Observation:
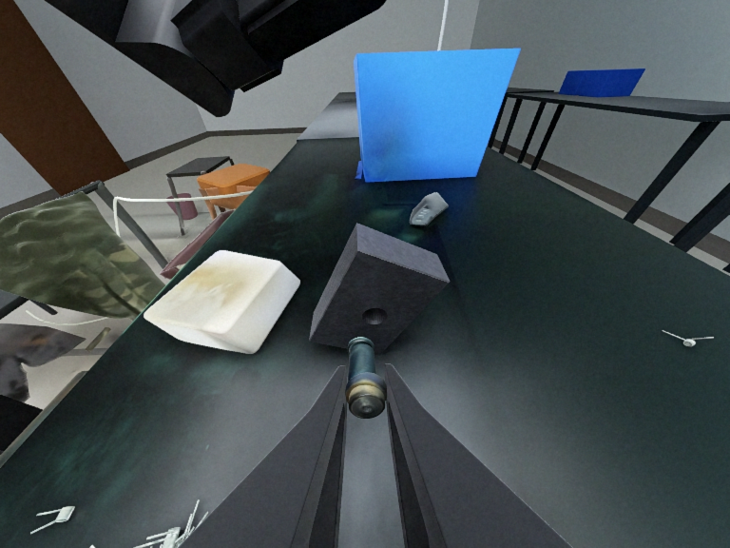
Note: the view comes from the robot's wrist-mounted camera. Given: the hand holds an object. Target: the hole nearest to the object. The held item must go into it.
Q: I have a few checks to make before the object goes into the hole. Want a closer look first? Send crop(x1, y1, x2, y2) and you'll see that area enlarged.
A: crop(260, 280, 450, 470)
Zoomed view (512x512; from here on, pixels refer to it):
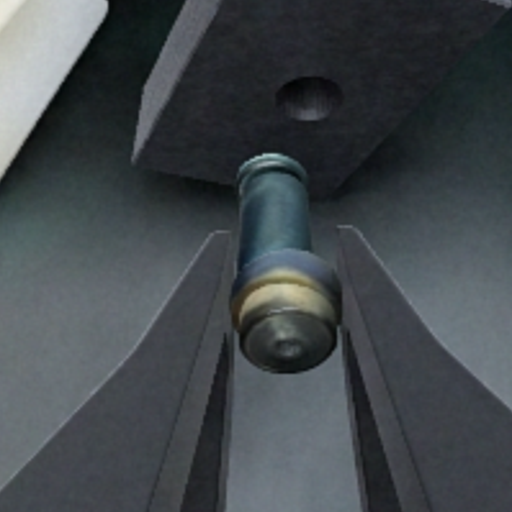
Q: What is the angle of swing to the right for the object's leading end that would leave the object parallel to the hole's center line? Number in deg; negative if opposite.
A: 0
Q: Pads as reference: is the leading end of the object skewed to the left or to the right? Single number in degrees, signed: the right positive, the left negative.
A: -1
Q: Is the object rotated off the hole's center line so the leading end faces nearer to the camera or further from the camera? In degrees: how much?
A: further, 16°
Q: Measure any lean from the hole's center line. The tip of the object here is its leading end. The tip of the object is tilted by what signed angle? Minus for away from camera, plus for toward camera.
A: -16°
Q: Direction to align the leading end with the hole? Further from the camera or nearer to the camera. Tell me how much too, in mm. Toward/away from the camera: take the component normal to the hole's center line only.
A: further, 3.3 mm
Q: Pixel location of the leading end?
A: [271, 180]
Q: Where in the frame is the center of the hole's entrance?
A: [309, 99]
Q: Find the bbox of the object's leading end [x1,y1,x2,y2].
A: [235, 152, 307, 207]
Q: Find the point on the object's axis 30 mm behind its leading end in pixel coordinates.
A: [275, 318]
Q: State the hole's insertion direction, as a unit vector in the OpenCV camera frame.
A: [-0.04, -0.66, 0.75]
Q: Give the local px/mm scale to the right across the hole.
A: 4.3
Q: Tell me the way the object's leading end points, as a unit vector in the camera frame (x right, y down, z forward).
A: [-0.04, -0.42, 0.91]
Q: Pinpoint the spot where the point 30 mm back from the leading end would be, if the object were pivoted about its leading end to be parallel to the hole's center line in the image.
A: [277, 346]
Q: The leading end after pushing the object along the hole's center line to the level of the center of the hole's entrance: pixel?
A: [268, 93]
